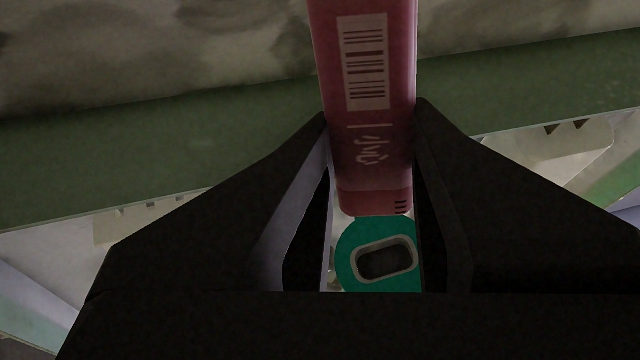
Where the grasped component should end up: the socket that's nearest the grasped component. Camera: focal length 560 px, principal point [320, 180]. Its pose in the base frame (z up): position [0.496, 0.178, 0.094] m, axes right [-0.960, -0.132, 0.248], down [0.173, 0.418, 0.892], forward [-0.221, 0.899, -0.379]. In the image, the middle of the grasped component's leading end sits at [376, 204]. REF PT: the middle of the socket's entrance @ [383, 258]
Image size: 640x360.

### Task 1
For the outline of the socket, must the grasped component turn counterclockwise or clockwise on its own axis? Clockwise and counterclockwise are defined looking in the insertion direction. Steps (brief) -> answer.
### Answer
Across its leading end, its midline runs from [342, 205] to [411, 203]
Matched to the socket, that would run from [343, 213] to [409, 195]
So it's rolled about 16° clockwise
Answer: counterclockwise
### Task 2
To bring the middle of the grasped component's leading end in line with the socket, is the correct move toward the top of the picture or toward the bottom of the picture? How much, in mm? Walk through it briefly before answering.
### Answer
Leading end at [376, 204], socket at [383, 258]
Gap along the axis ≈ 79.7 mm
Pushed straight in, it lands at [383, 265]
Its miss has a component of 7.1 px toward the bottom of the picture
Scale that way ≈ 2.39 px/mm
Offset = 7.1 / 2.39 = 3.0 mm
Answer: up, 3.0 mm
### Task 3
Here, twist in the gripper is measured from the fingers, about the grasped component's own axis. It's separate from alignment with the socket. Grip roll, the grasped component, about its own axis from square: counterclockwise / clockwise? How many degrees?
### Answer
counterclockwise, 2°
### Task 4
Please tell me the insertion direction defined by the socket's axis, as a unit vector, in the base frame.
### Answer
[-0.27, 0.96, 0.00]
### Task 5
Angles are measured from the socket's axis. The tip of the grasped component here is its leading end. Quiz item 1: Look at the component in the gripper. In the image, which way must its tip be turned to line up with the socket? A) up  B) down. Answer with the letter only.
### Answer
A
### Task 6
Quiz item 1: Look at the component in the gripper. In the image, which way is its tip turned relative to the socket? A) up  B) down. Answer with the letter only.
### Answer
B
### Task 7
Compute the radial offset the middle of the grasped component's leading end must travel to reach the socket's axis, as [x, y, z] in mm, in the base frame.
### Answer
[-1.0, -0.3, -2.8]
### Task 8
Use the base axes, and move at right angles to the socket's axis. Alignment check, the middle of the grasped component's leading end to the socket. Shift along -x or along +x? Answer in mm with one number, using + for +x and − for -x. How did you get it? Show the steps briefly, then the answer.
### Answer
Move right ≈ 0.3 mm, along [-0.93, -0.26, 0.25]
Move toward the bottom of the picture ≈ -3.0 mm, along [0.24, 0.07, 0.97]
x: 0.3 × -0.93 + -3.0 × 0.24 = -1.0 mm
Answer: -1.0
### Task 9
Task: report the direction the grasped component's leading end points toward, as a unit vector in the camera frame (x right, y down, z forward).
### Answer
[0.12, 0.59, 0.80]
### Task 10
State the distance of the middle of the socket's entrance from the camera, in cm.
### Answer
23.6 cm
